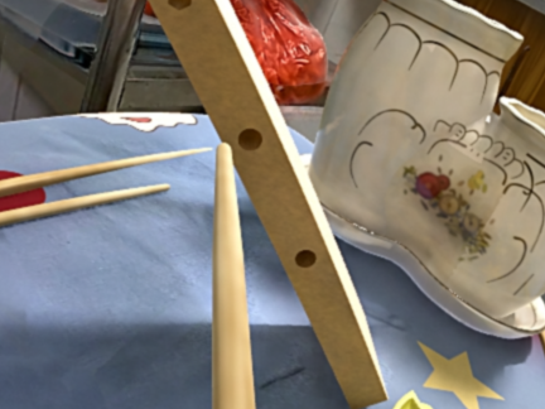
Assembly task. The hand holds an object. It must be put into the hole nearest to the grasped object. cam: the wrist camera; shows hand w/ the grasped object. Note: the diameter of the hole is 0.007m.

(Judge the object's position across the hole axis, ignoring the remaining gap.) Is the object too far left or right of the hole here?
left
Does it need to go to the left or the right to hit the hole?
right
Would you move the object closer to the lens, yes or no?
No
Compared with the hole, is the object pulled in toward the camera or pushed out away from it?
Pulled in
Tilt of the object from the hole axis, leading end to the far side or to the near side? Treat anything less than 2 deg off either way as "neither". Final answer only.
neither
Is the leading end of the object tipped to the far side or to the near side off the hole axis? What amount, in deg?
Near side, 1 deg
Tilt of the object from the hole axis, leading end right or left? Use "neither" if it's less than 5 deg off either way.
neither
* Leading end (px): (223, 147)
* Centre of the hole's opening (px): (250, 139)
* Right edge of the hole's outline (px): (262, 139)
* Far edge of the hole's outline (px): (250, 150)
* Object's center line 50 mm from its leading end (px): (227, 252)
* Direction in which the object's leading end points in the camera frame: [-0.03, -0.64, 0.77]
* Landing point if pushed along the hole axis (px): (223, 126)
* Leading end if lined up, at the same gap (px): (252, 162)
